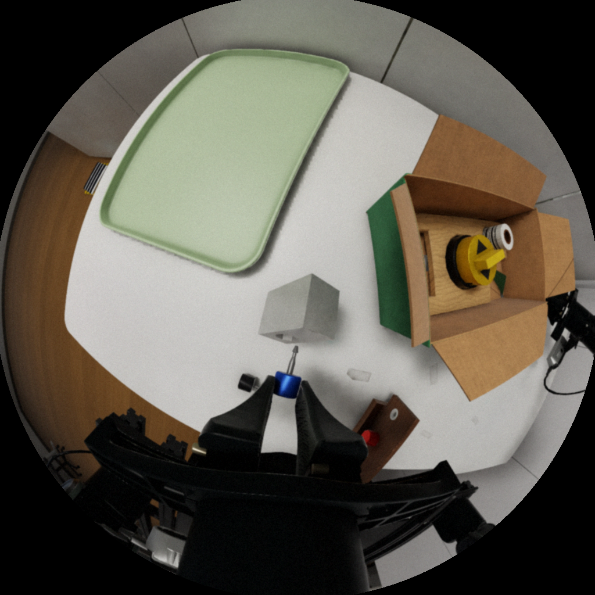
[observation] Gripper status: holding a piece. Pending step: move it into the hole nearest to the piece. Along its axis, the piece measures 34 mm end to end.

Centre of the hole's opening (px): (287, 337)
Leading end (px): (296, 345)
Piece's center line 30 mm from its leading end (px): (285, 388)
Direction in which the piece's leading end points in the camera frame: [0.25, -0.92, 0.30]
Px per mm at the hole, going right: 1.4
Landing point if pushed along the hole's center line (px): (298, 338)
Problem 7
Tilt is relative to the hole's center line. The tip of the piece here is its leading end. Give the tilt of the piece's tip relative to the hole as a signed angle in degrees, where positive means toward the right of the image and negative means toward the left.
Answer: +4.5°
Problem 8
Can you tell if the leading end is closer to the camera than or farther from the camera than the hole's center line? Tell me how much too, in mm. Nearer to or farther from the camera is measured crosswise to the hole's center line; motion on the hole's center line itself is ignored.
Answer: Unclear from this view: probably between 14.0 mm closer and 0.0 mm. A closer look or another angle would help.
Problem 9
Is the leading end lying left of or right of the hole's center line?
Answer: Right
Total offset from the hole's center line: 8.4 mm
